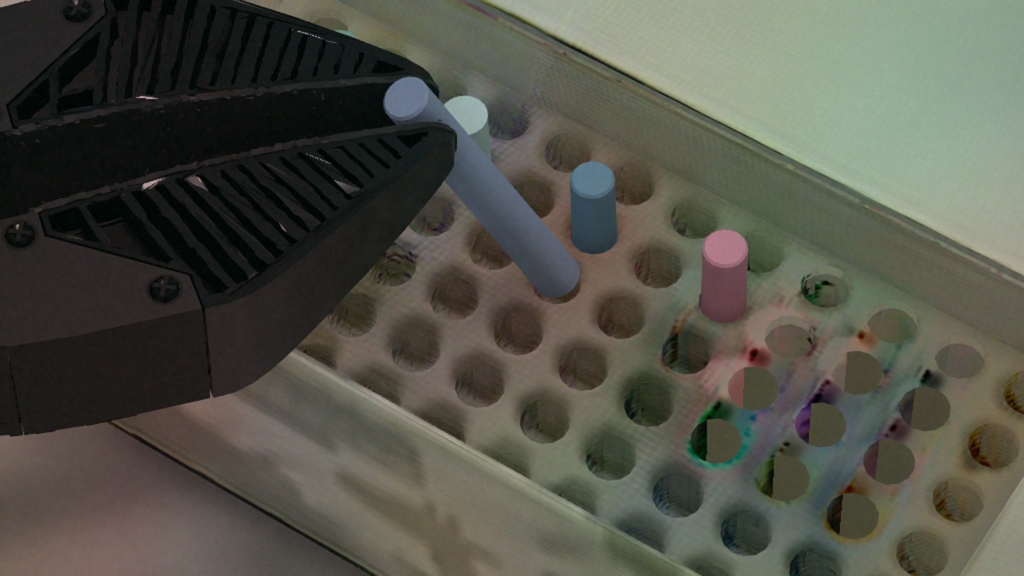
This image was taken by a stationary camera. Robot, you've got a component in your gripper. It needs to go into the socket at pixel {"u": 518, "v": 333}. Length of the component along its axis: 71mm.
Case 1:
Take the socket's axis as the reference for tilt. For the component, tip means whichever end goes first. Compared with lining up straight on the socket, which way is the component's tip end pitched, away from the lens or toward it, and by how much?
Away from the lens, 5°
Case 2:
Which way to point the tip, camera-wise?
Toward the camera.
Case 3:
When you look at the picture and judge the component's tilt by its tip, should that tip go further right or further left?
The tip should go further left.
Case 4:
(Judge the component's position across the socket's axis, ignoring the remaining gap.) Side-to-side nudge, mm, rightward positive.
-7.5 mm
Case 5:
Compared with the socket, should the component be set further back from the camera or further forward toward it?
Further forward
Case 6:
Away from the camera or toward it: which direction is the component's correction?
Toward the camera.
